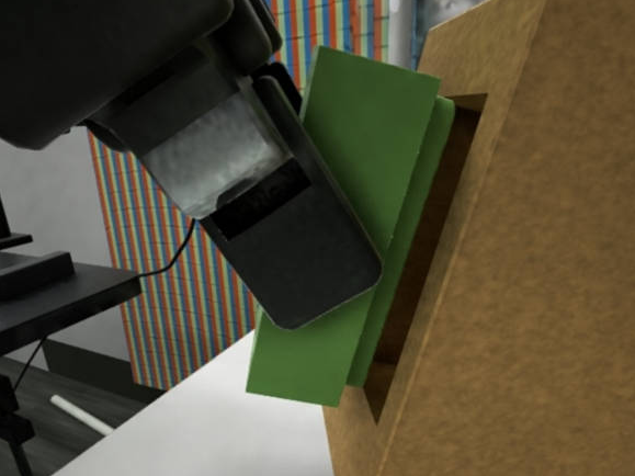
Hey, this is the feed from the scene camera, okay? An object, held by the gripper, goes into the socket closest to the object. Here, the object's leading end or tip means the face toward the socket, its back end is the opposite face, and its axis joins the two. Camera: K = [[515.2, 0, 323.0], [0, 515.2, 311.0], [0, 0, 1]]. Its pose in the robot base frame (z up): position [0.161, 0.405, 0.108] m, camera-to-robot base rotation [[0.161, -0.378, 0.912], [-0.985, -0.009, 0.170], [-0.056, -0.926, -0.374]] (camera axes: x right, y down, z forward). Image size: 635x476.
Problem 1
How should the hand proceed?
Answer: Twist the object 6.8° counterclockwise, as seen from its back end. Shift the object 1.9 mm toward the bottom of the picture and 1.5 mm to the far side. Then slide it straight in.
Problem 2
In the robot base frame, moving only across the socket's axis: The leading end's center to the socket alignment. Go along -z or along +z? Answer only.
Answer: -z
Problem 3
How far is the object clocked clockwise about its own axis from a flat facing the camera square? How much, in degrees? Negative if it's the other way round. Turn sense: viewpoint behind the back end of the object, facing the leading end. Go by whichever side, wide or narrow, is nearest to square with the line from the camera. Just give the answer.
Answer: 17.3
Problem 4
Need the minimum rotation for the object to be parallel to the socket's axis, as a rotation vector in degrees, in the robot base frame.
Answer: [1, 0, 1]
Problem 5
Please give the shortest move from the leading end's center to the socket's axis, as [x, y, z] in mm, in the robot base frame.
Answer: [0.9, 0.9, -2.1]
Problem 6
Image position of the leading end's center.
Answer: (392, 243)
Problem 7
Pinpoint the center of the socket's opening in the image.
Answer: (404, 256)
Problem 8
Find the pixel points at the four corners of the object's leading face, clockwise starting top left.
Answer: (424, 90), (460, 103), (361, 394), (350, 331)
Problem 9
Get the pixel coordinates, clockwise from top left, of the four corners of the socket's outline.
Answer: (430, 97), (488, 92), (376, 427), (352, 356)
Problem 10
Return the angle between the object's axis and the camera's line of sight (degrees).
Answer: 75.7
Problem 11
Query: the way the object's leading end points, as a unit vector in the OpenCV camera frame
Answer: [0.97, 0.19, 0.15]
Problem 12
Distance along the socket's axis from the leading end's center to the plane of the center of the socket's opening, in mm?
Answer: 3.6 mm
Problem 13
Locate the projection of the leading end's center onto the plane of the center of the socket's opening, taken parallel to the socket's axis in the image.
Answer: (408, 247)
